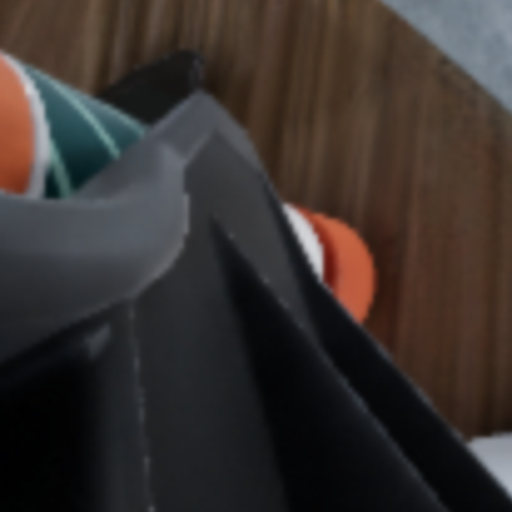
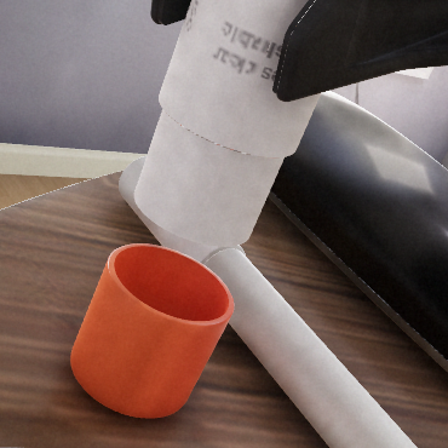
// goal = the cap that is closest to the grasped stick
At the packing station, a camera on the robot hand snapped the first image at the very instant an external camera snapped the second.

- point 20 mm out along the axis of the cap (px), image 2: (211, 196)
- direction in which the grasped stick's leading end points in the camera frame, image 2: [-0.34, 0.82, 0.46]
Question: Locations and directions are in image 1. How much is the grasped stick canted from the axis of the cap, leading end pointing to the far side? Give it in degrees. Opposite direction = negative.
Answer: 1
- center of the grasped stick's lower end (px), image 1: (259, 268)
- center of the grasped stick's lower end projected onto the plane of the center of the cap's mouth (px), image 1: (290, 272)
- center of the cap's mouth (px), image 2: (172, 282)
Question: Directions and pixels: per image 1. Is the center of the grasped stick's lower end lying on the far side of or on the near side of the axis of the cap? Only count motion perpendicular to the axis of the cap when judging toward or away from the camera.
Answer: near side
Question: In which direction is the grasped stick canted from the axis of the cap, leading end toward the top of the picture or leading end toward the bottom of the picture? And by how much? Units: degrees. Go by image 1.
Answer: 3° down
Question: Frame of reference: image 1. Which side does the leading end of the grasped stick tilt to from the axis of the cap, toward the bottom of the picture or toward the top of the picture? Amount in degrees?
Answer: 3° down
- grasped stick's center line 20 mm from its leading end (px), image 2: (229, 117)
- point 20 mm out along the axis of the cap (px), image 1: (231, 270)
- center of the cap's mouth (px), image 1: (276, 274)
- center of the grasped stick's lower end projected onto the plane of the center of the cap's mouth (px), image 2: (165, 273)
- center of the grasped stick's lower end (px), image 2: (193, 212)
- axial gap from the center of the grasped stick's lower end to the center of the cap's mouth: 14.5 mm
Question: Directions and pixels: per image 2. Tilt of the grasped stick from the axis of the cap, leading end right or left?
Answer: right
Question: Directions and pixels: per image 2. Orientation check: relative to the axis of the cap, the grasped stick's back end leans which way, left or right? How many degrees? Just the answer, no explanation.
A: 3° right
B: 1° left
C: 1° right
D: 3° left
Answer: D
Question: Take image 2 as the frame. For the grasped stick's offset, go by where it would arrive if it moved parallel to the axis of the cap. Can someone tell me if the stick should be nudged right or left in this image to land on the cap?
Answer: It should be nudged right.
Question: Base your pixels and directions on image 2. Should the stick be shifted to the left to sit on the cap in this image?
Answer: No
